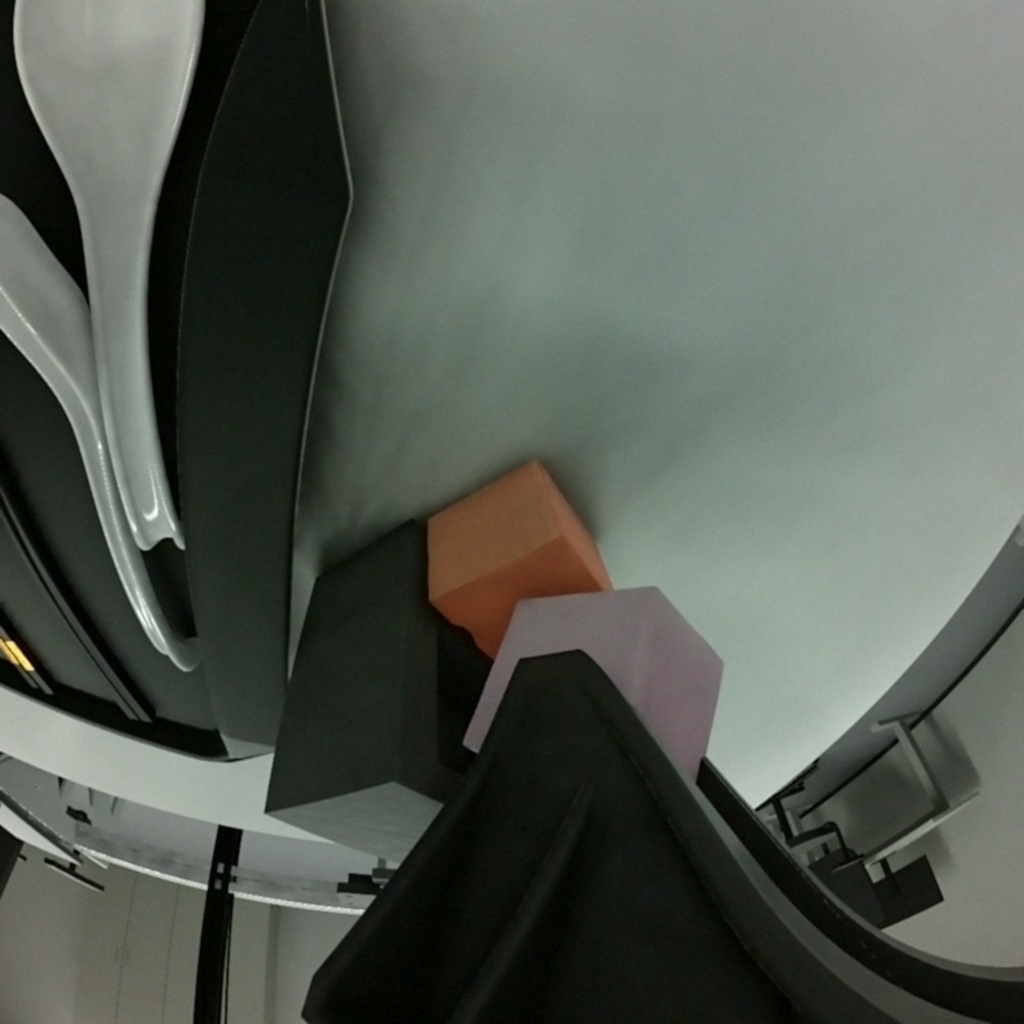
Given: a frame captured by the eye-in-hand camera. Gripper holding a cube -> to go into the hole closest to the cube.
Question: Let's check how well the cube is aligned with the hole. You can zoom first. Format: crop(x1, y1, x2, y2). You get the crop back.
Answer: crop(390, 470, 840, 920)
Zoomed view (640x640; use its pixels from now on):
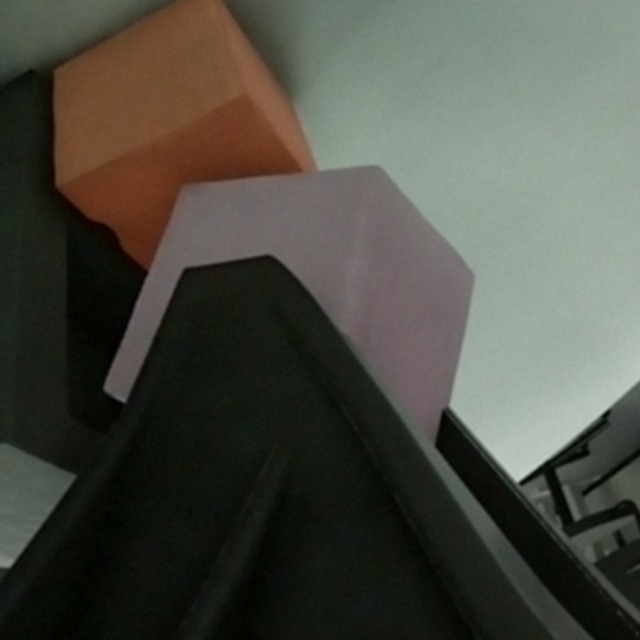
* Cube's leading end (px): (215, 328)
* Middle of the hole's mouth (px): (136, 357)
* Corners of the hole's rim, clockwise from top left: (66, 218), (183, 315), (206, 483), (67, 415)
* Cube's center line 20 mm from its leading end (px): (321, 337)
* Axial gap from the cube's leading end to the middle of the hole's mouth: 14.7 mm
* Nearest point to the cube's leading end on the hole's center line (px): (214, 325)
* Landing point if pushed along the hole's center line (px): (138, 359)
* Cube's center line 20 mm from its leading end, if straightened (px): (330, 278)

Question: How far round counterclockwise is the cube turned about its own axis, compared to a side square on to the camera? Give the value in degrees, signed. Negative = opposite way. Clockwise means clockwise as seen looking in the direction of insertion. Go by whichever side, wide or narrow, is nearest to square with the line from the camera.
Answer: -18

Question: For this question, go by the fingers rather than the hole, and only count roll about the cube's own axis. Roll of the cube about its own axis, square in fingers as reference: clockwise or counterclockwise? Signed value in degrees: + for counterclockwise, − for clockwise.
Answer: 0

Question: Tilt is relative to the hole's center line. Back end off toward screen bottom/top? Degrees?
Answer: Toward screen bottom, 21°

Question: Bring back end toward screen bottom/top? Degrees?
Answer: Toward screen top, 21°

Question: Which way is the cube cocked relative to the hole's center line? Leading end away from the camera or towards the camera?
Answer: Away

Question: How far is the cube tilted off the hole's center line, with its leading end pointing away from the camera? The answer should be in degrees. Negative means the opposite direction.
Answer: 26
